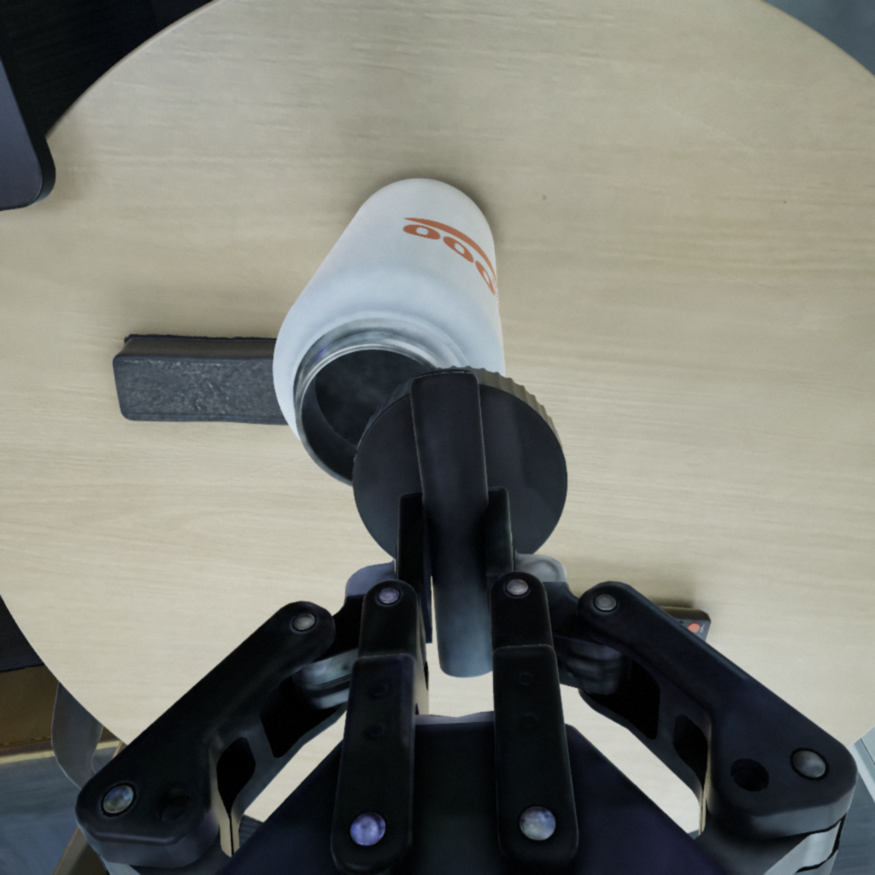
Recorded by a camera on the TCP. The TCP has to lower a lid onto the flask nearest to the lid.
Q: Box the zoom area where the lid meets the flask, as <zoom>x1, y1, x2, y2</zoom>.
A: <zoom>210, 170, 690, 650</zoom>
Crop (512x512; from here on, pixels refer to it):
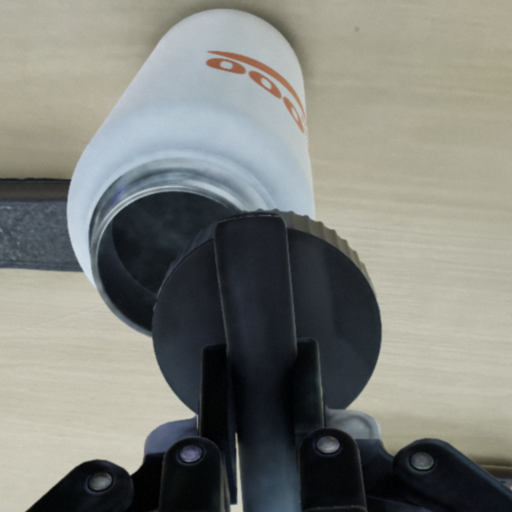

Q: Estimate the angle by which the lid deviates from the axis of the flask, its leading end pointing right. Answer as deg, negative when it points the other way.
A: 0.9

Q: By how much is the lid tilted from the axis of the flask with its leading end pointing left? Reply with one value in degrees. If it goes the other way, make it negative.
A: -0.9

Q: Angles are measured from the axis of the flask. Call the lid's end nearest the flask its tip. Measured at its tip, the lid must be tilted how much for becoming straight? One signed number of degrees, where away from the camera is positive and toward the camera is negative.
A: -7.7°

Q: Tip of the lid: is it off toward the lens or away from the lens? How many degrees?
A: Away from the lens, 7.7°

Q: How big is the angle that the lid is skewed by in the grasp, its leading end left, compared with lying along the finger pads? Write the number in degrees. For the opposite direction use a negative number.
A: -0.5

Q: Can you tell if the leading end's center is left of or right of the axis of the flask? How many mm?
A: Right, 30 mm

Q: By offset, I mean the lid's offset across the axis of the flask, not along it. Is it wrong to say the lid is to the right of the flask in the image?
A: No

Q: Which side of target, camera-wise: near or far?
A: Far.

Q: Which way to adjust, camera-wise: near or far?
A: Near.

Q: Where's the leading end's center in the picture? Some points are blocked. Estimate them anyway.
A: [267, 311]

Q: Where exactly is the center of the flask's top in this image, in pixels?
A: [178, 268]

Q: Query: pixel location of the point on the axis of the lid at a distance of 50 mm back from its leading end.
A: [264, 383]

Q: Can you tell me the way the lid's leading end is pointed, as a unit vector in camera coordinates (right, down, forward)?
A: [0.04, -0.34, 0.94]

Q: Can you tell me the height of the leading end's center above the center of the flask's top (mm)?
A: 9 mm

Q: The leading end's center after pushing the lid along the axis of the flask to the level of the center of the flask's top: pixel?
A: [267, 298]

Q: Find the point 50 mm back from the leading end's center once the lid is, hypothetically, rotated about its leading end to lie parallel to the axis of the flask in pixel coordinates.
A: [264, 405]
